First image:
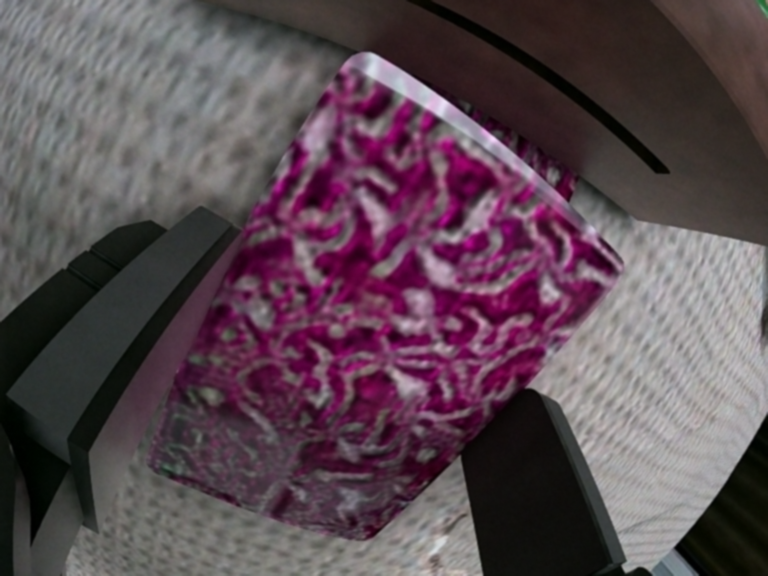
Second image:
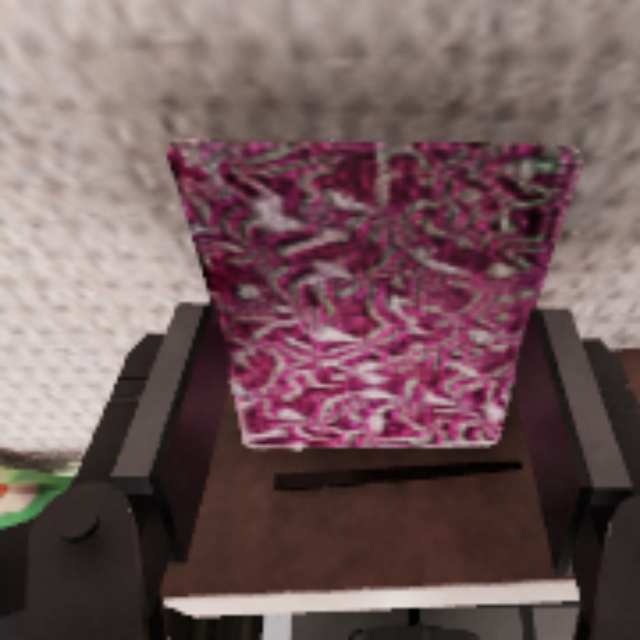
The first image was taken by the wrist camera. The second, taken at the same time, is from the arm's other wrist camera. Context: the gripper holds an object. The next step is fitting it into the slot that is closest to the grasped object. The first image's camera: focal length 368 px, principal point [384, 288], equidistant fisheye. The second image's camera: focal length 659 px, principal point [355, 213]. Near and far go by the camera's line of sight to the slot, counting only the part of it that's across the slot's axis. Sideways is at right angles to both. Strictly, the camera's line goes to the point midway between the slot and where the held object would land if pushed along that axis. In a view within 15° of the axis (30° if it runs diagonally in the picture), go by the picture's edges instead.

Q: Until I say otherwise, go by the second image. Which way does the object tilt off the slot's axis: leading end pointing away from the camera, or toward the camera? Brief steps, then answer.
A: Leading end at [371, 446]
50 mm back along its center line: [371, 311]
If it were straight, that would be at [324, 344]
The difference has a component of 13.4 px away from the camera
At about 5.11 px/mm, that's 13.4 / 5.11 = 2.6 mm
Its rear end leans asin(2.6 / 50) = 3° that way, so its leading end points toward the camera
=> Toward

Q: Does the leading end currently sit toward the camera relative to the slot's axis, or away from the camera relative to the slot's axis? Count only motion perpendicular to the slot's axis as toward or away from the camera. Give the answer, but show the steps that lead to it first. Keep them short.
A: The second image: leading end at [371, 446], slot at [395, 476]
The first image: leading end at [525, 163], slot at [545, 71]
Let g be the gap along the axis, d the offset away from the second image's camera, and s the offset to the right in the second image
s ≈ -2.3 mm
In the second image it looks 7.7 mm out along the axis: 0.31 g + 0.95 d + 0.02 s = 7.7
In the first image it looks 13.7 mm out along the axis: 0.86 g + 0.52 d - 0.02 s = 13.7
Solving: g = 13.6 mm, d = 3.7 mm
=> Away

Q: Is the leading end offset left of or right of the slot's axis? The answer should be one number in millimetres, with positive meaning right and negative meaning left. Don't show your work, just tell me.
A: -2.3

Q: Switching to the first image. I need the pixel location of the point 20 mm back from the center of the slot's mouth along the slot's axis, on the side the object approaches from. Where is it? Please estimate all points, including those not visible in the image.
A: [497, 191]

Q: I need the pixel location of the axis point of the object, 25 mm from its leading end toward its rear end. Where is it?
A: [428, 302]

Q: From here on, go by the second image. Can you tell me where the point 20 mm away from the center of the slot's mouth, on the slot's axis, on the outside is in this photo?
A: [383, 447]

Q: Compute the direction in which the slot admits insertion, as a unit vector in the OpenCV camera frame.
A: [0.18, 0.62, 0.77]

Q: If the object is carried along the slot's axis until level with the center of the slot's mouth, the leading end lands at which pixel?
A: [380, 466]

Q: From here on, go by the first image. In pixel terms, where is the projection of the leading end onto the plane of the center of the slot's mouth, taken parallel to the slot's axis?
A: [554, 88]
